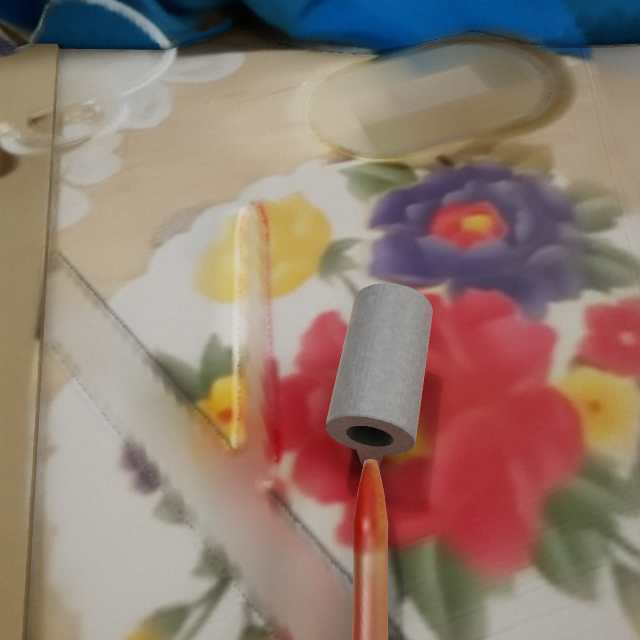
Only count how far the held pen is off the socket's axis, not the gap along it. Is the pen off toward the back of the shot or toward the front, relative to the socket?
Toward the back
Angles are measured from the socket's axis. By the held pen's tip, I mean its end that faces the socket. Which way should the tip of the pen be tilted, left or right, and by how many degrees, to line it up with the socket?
Right, 9 degrees
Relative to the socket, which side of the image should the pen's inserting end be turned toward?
Right
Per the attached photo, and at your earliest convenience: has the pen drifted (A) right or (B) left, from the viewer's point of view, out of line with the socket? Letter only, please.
A
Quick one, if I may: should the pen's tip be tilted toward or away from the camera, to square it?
Toward
